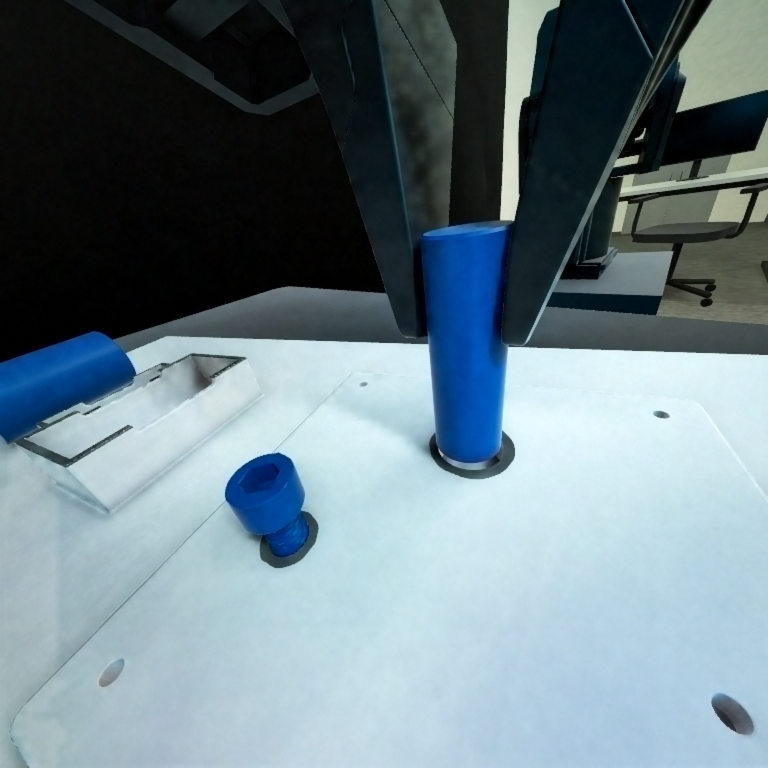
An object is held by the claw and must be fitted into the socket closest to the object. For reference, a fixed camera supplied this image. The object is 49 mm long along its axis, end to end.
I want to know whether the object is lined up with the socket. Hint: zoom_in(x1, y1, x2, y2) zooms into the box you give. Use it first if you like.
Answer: zoom_in(250, 90, 680, 520)
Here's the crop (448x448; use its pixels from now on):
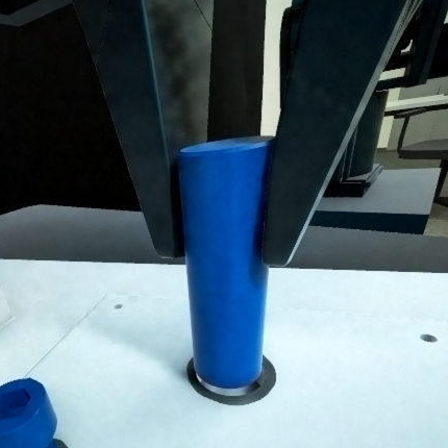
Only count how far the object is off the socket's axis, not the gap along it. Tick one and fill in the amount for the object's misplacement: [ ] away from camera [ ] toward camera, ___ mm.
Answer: Toward camera, 2 mm
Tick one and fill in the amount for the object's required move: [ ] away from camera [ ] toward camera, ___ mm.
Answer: Away from camera, 2 mm
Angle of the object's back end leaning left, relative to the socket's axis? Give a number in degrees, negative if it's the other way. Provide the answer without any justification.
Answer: 0
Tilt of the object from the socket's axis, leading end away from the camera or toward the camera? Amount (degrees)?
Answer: 0 degrees
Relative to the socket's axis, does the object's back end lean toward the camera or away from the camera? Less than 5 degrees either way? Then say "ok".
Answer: ok
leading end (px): [226, 365]
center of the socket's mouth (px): [229, 370]
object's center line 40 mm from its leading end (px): [225, 201]
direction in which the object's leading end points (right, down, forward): [0.15, 0.84, 0.51]
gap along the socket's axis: 3 mm
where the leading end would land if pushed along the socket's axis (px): [226, 374]
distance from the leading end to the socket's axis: 2 mm
